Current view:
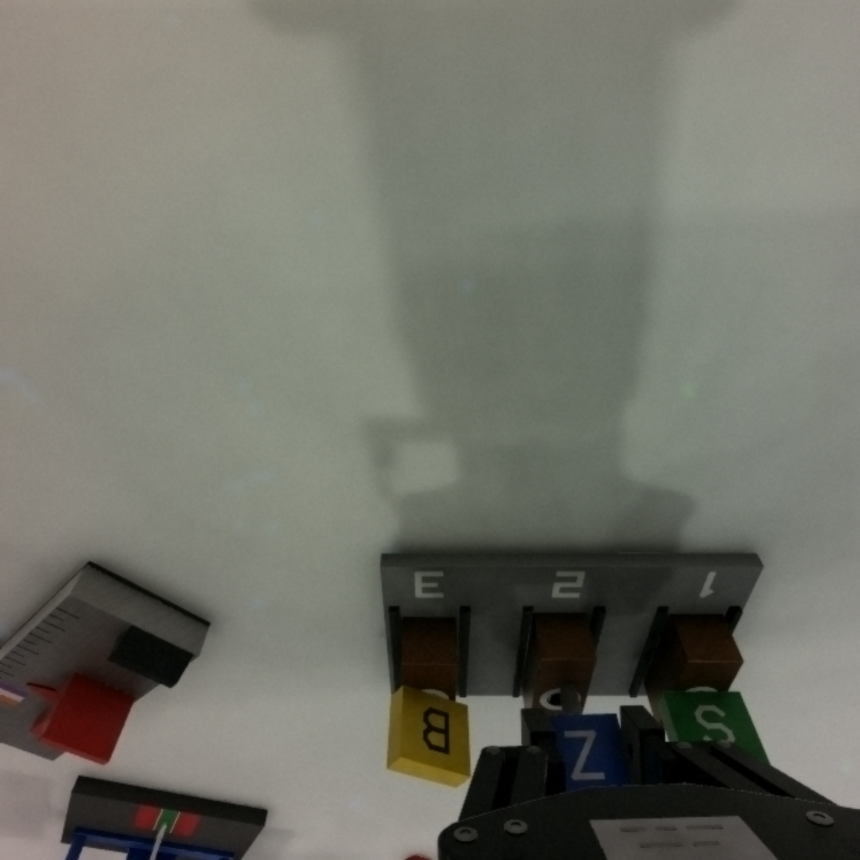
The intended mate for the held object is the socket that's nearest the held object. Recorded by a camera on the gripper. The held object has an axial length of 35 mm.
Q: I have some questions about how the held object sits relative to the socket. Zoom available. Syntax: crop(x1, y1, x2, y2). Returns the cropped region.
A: crop(490, 630, 650, 790)
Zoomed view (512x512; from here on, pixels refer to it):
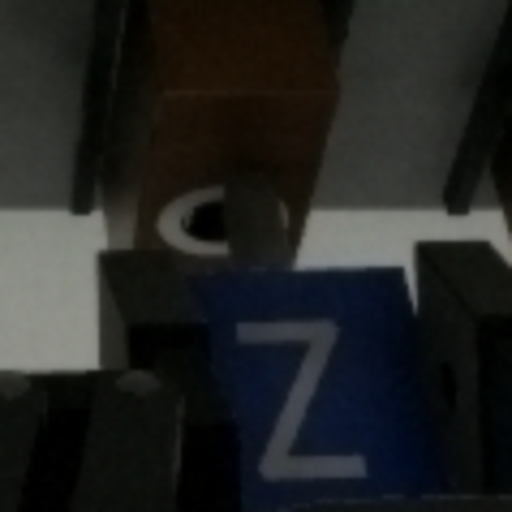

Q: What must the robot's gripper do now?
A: Swing the held object's back end 5° toward the camera, pivoting on its leading end. Move the held object 3.1 mm left and 9.2 mm away from the camera. Then slide it straight in.
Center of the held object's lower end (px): (245, 180)
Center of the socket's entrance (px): (222, 221)
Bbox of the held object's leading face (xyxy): [220, 168, 270, 191]
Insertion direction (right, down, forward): [0.01, -0.60, 0.80]
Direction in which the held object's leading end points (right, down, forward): [-0.02, -0.66, 0.75]
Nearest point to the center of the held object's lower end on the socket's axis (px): (224, 229)
